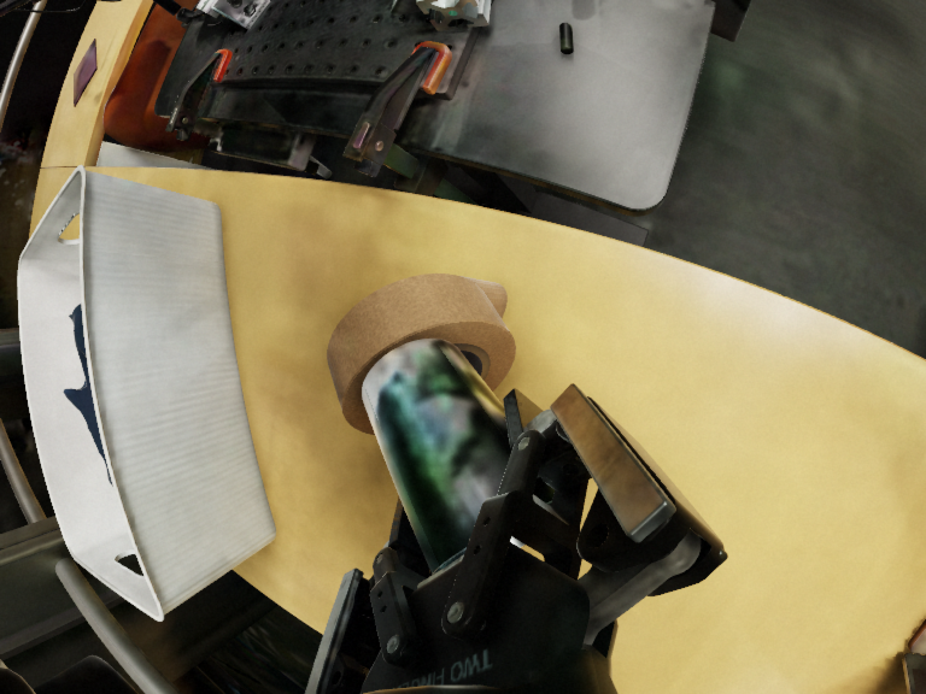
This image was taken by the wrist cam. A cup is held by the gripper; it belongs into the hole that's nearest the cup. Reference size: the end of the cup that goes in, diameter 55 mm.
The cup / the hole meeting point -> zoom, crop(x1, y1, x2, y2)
crop(270, 230, 620, 580)
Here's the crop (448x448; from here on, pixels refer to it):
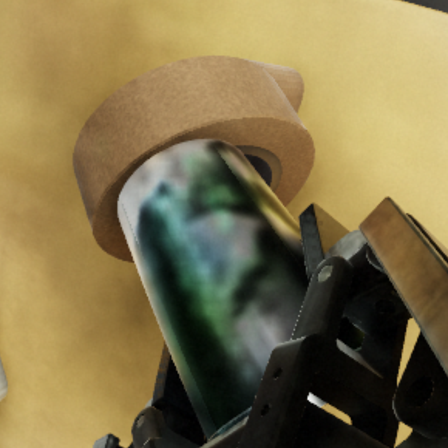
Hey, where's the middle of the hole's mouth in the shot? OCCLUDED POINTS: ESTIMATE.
(208, 200)
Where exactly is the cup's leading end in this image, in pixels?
(178, 183)
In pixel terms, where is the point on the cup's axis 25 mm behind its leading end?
(207, 235)
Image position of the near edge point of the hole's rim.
(194, 164)
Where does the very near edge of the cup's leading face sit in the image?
(161, 147)
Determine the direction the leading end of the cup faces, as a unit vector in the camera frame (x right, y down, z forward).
[-0.47, -0.70, 0.54]
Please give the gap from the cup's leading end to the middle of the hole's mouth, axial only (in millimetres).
1.9 mm
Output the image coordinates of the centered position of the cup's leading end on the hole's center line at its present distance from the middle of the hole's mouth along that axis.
(210, 204)
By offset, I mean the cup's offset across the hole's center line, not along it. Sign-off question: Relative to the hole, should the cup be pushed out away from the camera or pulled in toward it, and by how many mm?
Out away from the camera, 24.6 mm
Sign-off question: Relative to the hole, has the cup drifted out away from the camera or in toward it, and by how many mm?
In toward the camera, 24.6 mm
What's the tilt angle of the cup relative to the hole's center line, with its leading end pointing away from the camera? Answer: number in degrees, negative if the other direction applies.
1
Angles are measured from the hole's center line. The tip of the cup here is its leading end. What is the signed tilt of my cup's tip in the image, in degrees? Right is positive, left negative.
-4°
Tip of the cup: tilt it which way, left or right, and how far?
4° to the right
